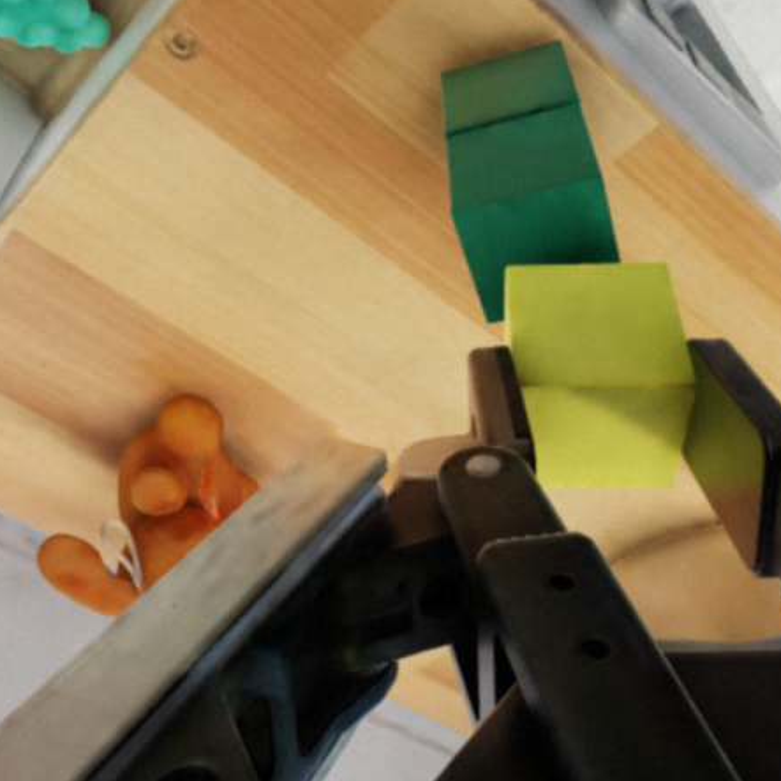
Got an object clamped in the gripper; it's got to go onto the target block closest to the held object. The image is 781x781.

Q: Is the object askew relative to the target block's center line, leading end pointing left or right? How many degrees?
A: Right, 3 degrees

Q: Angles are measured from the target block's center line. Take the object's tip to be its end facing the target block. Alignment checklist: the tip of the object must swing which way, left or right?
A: left

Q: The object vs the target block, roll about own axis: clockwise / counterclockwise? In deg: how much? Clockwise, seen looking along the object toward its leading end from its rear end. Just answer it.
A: Clockwise, 14 degrees

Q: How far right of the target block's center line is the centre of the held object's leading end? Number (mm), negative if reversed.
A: 4.8

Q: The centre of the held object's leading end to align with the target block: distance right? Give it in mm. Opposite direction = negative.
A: -4.8

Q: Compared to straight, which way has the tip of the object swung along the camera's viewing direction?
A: Toward the camera

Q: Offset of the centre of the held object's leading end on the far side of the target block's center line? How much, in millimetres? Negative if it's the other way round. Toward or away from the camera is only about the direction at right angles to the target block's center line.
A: 9.4

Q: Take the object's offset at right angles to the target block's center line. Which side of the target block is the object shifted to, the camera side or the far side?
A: The far side, 9.4 mm.
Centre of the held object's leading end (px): [580, 317]
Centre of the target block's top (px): [541, 255]
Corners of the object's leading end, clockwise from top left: [505, 264], [667, 260], [648, 366], [503, 367]
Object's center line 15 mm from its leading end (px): [589, 376]
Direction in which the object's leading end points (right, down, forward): [0.04, -0.69, 0.73]
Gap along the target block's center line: 9.4 mm
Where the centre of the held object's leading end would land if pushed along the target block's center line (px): [573, 286]
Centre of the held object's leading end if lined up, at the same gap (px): [547, 285]
